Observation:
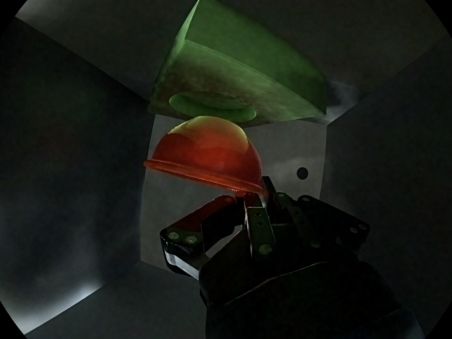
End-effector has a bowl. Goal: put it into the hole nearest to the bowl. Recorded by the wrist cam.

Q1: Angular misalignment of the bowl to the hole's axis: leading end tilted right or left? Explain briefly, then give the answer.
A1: Leading end at (217, 127)
50 mm back along its center line: (204, 179)
If it were straight, that would be at (209, 180)
The difference has a component of 5.4 px left
At about 1.11 px/mm, that's 5.4 / 1.11 = 4.9 mm
Its tail end leans asin(4.9 / 50) = 6° that way, so its leading end points right
Answer: Right

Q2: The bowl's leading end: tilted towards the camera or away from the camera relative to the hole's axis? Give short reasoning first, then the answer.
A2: If it were straight, the bowl would be seen about 77° from end-on
It's seen about 70° from end-on
Its tail end leans 77 - 70 = 7° towards the camera, so its leading end points away from the camera
Answer: Away

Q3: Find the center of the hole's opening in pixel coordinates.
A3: (212, 109)

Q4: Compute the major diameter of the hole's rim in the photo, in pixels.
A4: 87

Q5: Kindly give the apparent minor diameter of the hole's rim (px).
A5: 28

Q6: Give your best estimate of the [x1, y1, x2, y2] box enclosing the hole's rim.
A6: [169, 91, 255, 122]

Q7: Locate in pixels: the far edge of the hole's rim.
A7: (211, 120)

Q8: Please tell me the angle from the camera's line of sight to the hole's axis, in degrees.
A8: 72

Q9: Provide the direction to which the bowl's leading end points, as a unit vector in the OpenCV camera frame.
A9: [0.23, -0.96, 0.13]

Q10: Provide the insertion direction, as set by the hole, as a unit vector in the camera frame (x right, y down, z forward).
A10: [0.15, -0.99, 0.00]

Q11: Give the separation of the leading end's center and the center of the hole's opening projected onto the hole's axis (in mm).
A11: 14.8

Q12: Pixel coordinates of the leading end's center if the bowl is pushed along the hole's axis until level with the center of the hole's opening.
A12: (220, 112)
